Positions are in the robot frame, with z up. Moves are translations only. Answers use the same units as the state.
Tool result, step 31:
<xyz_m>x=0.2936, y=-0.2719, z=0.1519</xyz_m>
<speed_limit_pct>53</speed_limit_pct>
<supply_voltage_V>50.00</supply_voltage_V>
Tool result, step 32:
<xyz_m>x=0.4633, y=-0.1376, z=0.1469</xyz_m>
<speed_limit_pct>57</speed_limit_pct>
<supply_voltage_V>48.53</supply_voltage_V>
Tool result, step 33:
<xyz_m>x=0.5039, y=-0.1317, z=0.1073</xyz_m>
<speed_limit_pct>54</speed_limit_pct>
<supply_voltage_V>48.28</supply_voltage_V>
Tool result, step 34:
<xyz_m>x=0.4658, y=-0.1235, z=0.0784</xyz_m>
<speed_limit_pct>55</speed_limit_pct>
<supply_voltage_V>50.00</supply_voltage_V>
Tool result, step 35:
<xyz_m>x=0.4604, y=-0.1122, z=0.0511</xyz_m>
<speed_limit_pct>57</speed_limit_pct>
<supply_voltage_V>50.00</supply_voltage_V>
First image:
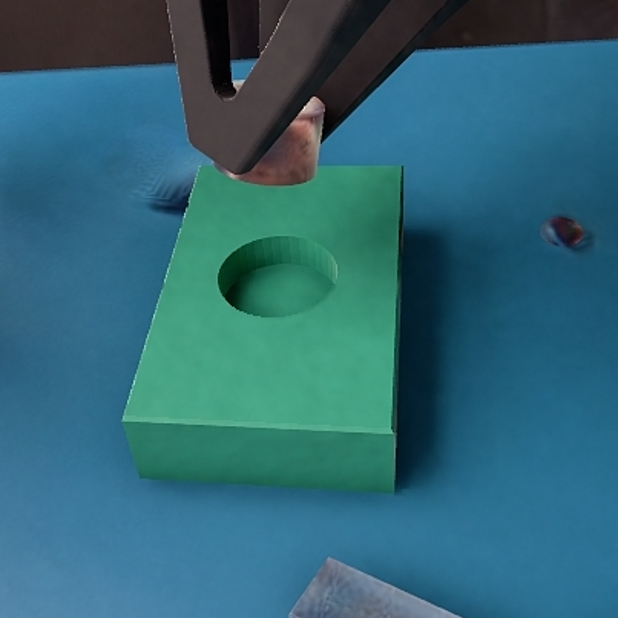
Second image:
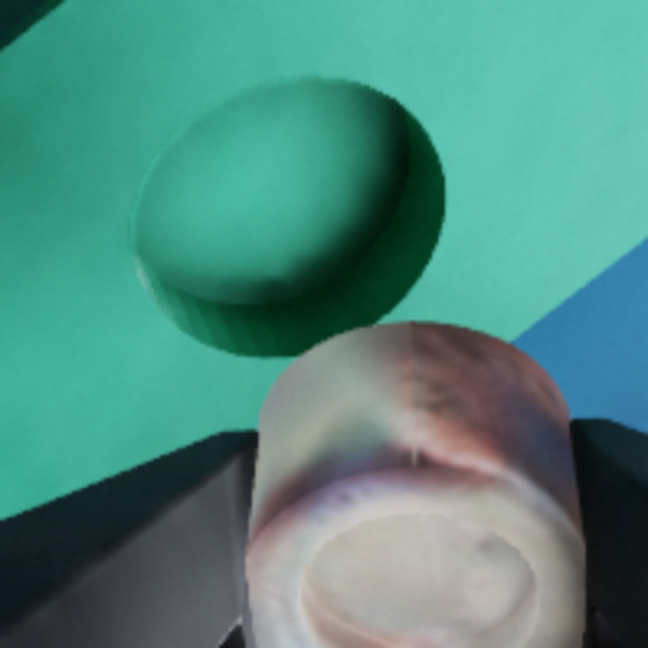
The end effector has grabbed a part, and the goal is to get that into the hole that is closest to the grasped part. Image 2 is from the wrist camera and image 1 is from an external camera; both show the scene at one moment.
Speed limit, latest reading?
57%
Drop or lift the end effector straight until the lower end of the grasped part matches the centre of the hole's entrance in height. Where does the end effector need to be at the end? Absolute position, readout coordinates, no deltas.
x=0.4604, y=-0.1122, z=0.0207
